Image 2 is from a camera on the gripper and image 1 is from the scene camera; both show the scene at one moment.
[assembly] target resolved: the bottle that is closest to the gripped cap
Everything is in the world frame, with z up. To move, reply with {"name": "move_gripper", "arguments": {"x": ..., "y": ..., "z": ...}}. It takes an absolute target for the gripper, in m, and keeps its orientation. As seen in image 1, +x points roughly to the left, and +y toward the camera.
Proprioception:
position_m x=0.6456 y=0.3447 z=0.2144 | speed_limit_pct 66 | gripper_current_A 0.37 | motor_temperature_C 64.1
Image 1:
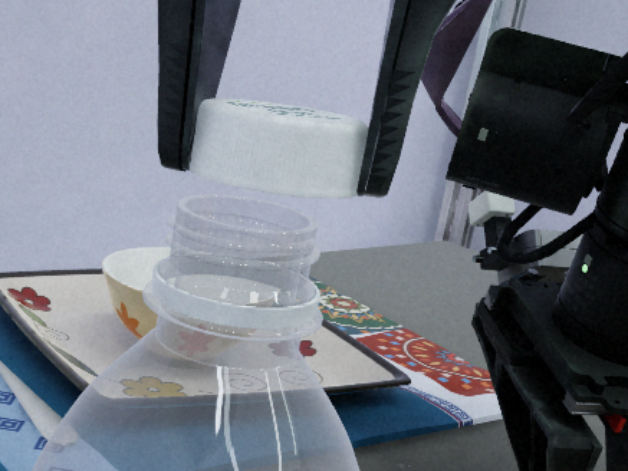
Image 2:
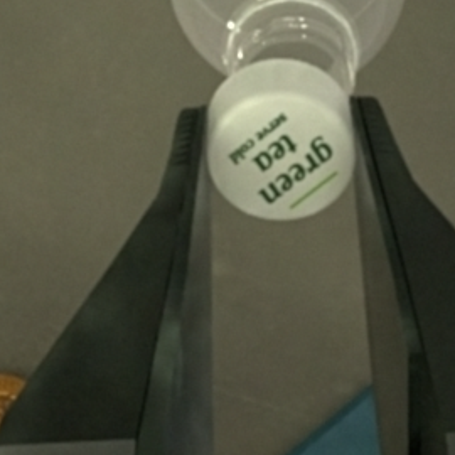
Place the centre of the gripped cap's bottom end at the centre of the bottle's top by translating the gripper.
{"name": "move_gripper", "arguments": {"x": 0.6490, "y": 0.3496, "z": 0.2091}}
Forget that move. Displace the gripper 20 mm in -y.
{"name": "move_gripper", "arguments": {"x": 0.6456, "y": 0.3247, "z": 0.2144}}
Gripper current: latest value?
0.37 A
